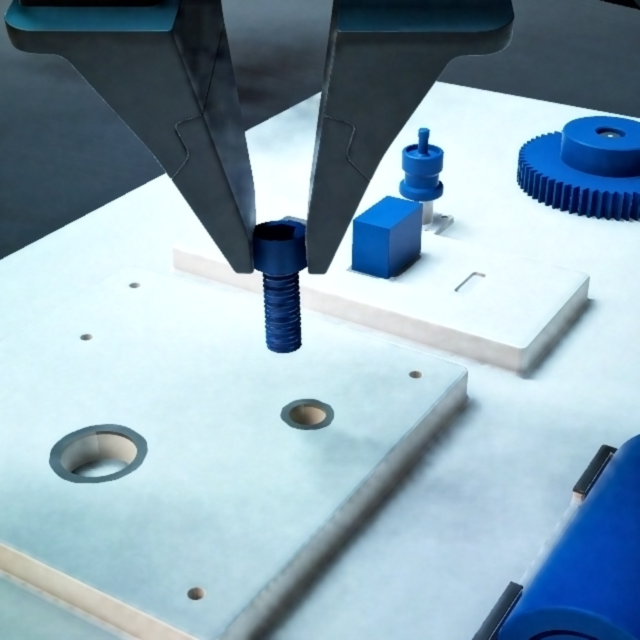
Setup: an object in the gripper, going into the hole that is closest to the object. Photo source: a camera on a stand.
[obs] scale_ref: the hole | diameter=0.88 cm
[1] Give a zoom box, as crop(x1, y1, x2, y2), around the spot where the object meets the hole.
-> crop(120, 120, 430, 430)
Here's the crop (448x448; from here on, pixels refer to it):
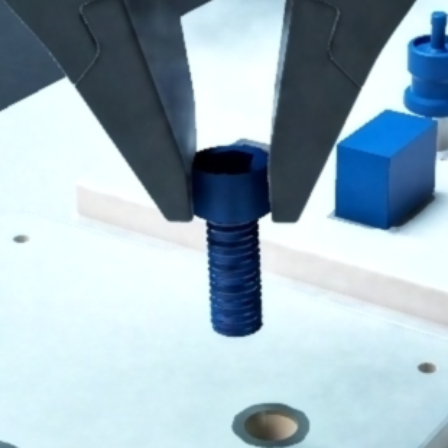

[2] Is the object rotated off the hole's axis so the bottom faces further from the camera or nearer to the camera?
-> Nearer

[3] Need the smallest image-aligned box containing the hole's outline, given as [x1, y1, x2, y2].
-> [244, 410, 297, 440]

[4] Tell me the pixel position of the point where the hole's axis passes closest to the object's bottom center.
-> (270, 327)

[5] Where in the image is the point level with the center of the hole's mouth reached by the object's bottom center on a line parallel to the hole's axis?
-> (238, 423)

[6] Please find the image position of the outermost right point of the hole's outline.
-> (298, 424)

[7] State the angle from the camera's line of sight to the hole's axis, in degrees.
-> 55 degrees

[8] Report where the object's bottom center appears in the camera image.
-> (236, 325)

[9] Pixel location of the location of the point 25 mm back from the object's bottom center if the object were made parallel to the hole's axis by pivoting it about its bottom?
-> (233, 183)

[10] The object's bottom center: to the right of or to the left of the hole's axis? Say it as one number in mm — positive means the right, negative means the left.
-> -5.3

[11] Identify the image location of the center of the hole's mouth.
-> (271, 425)

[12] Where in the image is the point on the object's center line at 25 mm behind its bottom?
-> (231, 177)
